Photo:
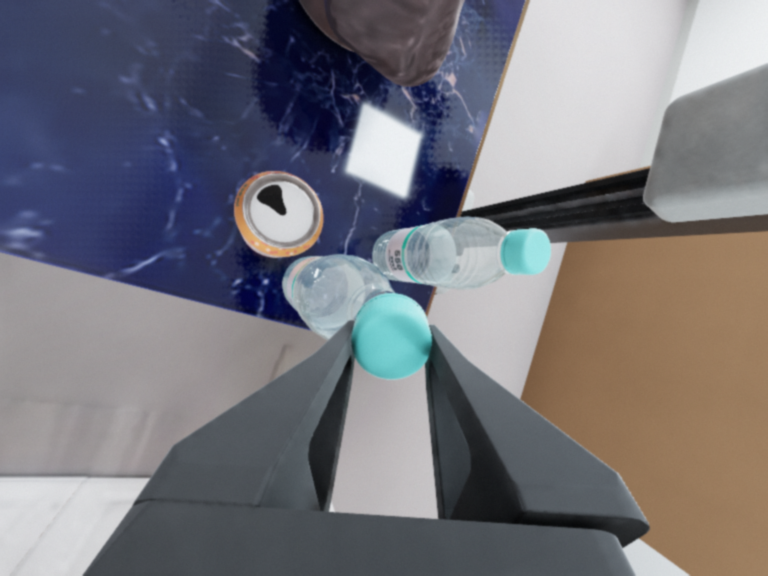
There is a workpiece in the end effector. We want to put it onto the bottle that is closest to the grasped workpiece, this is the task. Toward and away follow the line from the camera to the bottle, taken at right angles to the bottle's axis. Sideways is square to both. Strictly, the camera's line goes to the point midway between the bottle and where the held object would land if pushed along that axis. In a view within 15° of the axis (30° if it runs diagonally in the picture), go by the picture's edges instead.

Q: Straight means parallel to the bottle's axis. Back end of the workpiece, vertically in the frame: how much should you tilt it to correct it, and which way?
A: 21°, up
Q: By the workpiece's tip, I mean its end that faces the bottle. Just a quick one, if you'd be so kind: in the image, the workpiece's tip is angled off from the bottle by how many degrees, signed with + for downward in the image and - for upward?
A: -21°
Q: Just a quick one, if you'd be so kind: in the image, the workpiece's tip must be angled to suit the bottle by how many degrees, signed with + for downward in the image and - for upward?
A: +21°
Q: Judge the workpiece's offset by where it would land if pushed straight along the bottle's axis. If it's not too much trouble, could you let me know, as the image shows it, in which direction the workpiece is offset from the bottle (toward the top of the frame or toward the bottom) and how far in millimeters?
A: Toward the bottom of the frame, 3.9 mm
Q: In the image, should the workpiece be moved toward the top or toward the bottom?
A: Top
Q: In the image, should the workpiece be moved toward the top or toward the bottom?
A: Top
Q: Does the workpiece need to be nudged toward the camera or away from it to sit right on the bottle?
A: Away from it
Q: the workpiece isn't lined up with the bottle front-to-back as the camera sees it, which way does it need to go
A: back, away from the camera
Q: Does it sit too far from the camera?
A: No.
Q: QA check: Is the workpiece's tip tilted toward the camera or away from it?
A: The tip is tilted 19° away from the camera.
